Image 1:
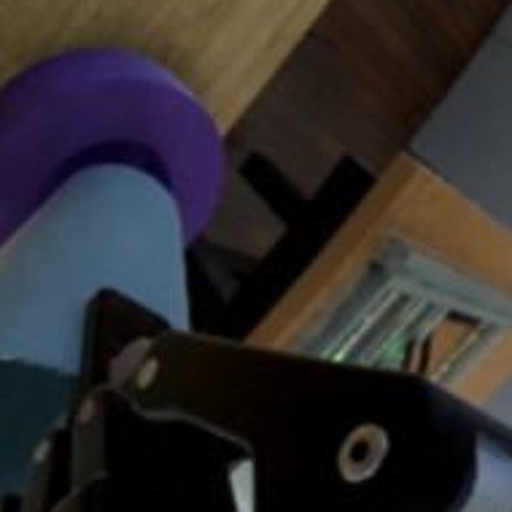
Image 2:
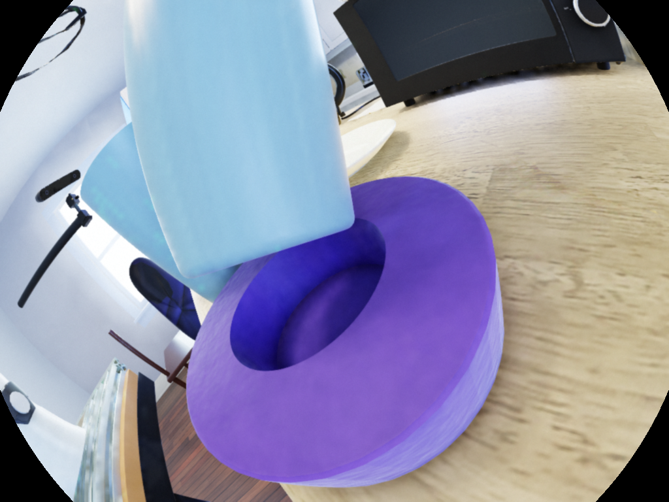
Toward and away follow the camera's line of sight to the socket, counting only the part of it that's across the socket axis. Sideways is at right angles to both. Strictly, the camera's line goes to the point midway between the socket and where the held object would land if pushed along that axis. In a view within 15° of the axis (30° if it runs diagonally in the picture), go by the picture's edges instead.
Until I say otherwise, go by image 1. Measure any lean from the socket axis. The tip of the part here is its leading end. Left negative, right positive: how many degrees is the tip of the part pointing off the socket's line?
24°
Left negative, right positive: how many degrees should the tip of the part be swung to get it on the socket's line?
-24°
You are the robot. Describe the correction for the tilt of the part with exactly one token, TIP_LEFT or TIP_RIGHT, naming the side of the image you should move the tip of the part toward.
TIP_LEFT
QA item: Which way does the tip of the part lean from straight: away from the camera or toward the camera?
The tip leans 20° away from the camera.
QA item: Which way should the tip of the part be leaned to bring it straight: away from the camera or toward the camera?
The tip should be leaned 20° toward the camera.
